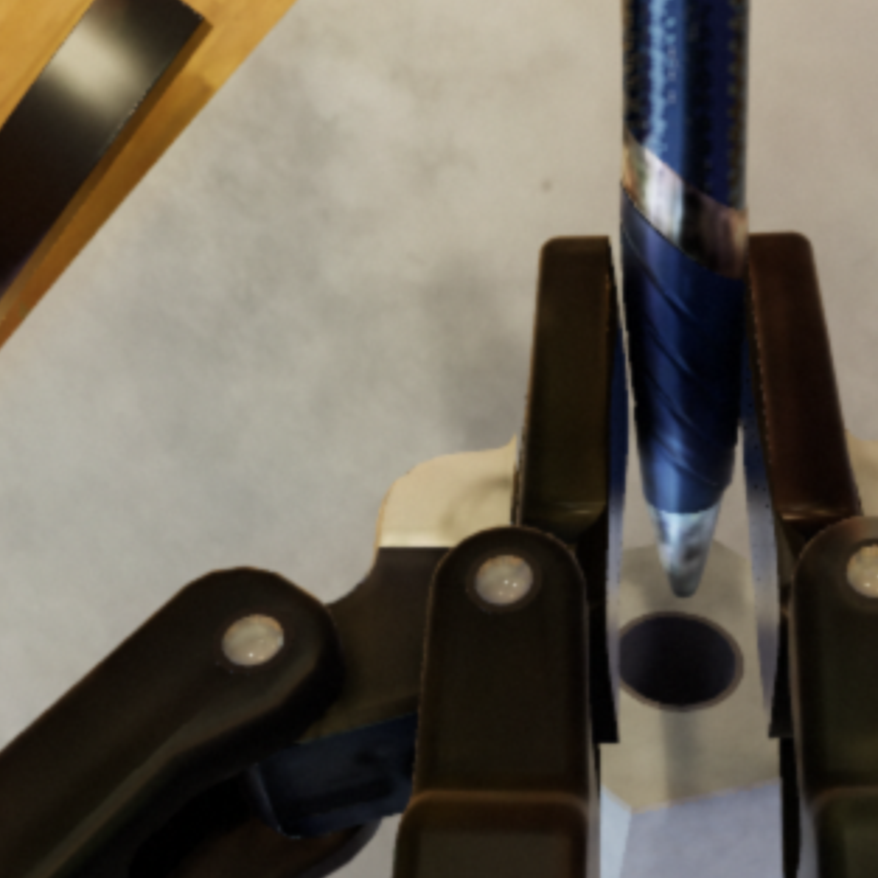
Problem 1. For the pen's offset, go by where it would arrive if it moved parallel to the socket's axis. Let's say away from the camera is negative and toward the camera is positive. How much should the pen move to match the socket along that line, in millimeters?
+7.0 mm

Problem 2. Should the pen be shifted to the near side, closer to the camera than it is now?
Yes

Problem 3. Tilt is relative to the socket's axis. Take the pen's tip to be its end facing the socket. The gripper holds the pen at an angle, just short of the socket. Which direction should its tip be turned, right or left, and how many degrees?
Left, 6 degrees
